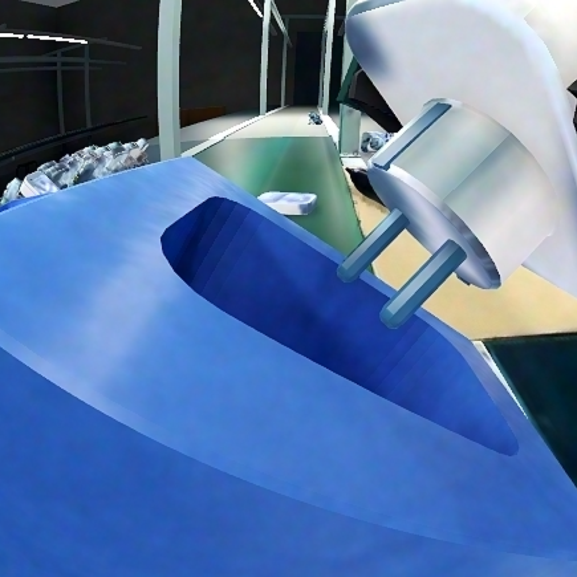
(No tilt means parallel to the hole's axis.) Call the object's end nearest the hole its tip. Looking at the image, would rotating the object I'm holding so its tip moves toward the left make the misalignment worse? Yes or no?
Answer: Yes
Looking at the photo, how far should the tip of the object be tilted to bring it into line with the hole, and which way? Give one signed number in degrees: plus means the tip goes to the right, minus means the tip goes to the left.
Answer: 6°
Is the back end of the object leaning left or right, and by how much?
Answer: Right, 6°
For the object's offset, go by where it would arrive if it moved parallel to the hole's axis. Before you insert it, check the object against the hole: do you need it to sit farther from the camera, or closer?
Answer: Farther
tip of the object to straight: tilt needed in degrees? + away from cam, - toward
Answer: +13°
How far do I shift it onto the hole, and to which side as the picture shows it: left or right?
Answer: 1.9 mm to the right
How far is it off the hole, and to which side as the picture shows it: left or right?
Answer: 1.9 mm to the left
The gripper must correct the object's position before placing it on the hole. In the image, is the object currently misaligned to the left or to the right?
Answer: To the left
